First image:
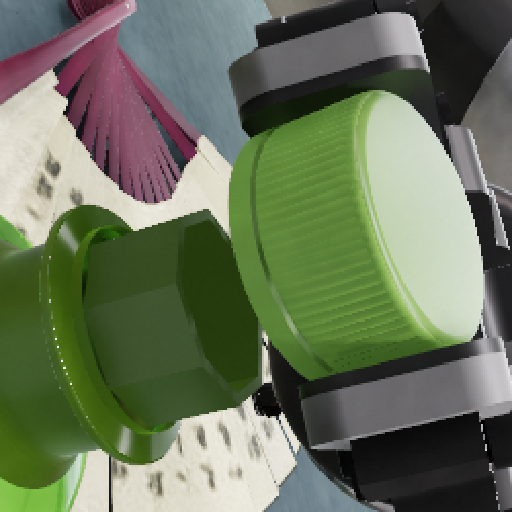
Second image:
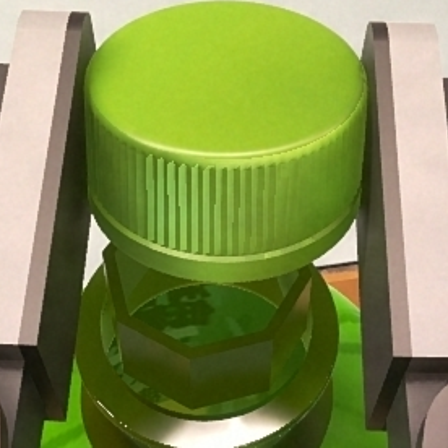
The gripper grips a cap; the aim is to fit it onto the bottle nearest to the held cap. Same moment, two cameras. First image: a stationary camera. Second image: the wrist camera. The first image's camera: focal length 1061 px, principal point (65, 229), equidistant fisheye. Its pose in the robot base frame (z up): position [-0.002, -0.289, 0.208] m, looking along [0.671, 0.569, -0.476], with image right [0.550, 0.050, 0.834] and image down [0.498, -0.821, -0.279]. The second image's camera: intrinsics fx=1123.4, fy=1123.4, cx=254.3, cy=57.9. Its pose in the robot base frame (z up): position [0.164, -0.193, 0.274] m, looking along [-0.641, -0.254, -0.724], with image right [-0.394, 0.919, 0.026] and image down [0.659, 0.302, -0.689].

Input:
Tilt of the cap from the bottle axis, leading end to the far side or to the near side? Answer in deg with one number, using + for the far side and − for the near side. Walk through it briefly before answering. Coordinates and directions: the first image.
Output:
If it were straight, the cap would be seen about 74° from end-on
It's seen about 62° from end-on
Its back end leans 74 - 62 = 12° to the near side, so its leading end points to the far side
So: 12
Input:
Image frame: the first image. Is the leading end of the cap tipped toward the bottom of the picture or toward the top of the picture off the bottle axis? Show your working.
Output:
Leading end at (307, 258)
10 mm back along its center line: (382, 231)
If it were straight, that would be at (389, 233)
The difference has a component of 3.5 px toward the top of the picture
At about 9.1 px/mm, that's 3.5 / 9.1 = 0.4 mm
Its back end leans asin(0.4 / 10) = 2° that way, so its leading end points toward the bottom of the picture
So: Down
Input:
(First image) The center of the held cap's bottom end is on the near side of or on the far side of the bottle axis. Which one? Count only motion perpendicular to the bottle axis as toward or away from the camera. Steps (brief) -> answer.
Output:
The first image: leading end at (307, 258), bottle at (223, 304)
The second image: leading end at (225, 185), bottle at (206, 264)
Let g be the gap along the axis, d the offset away from the first image's camera, and s the offset downward in the first image
s ≈ -2.5 mm
In the first image it looks 10.6 mm out along the axis: 0.93 g + 0.37 d = 10.6
In the second image it looks 8.6 mm out along the axis: 0.55 g - 0.83 d - 0.12 s = 8.6
Solving: g = 12.2 mm, d = -1.9 mm
So: Near side
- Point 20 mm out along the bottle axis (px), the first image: (380, 259)
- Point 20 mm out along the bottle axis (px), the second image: (205, 158)
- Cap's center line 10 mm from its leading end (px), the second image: (225, 113)
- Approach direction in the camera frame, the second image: [-0.03, 0.69, 0.72]
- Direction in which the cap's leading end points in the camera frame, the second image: [-0.02, 0.83, 0.56]
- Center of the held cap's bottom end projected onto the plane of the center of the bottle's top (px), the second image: (224, 247)
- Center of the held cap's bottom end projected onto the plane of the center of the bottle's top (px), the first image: (212, 285)
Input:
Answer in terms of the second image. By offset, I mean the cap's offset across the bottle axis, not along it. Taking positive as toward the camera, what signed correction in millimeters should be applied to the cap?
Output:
+2.3 mm
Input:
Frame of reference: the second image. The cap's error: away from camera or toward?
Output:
Away from the camera.
